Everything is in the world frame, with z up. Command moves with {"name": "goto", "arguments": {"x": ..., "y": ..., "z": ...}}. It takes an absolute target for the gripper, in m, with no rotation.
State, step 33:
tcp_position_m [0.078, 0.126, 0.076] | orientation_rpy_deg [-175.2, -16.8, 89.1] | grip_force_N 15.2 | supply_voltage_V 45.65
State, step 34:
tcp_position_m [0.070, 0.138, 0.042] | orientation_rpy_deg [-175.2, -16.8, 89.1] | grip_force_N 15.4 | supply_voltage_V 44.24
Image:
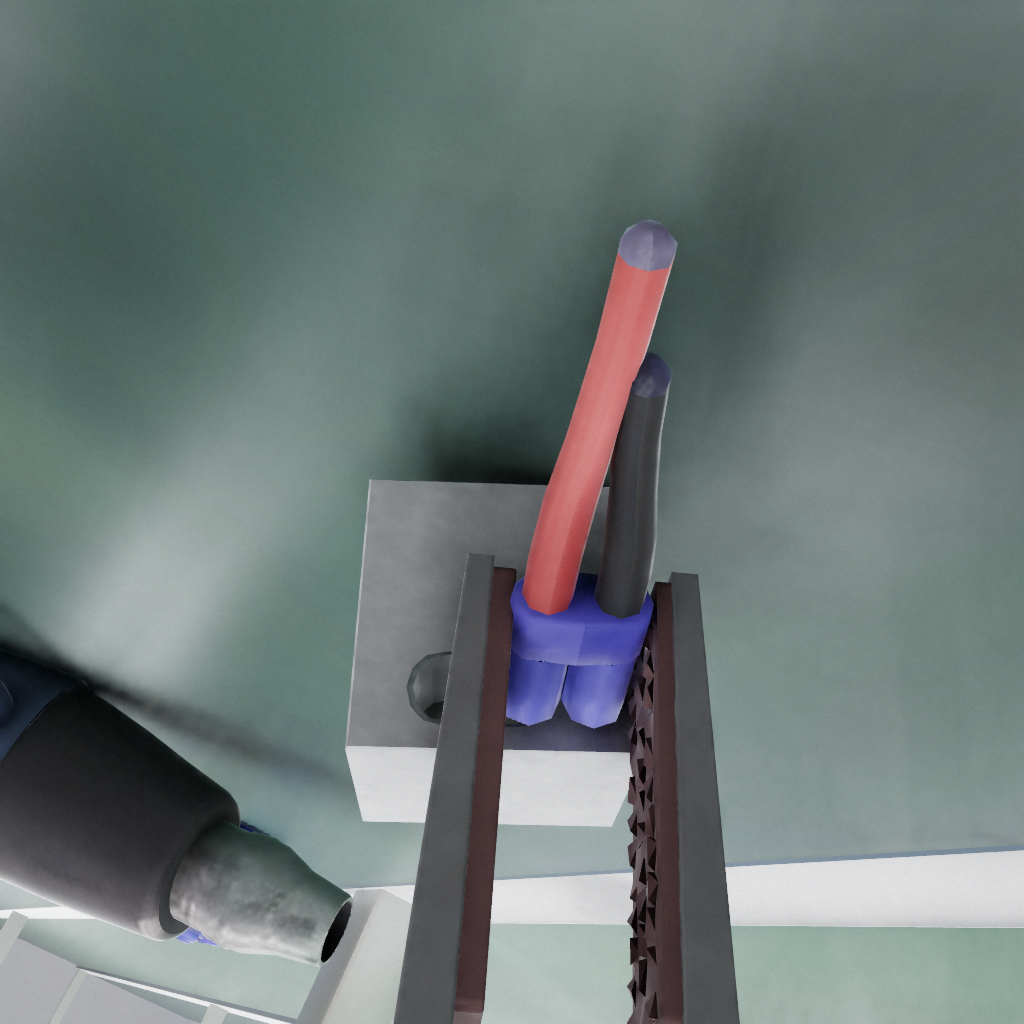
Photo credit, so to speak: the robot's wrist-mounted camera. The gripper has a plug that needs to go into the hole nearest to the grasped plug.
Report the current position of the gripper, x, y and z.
[0.070, 0.138, 0.042]
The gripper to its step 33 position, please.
{"name": "goto", "arguments": {"x": 0.078, "y": 0.126, "z": 0.076}}
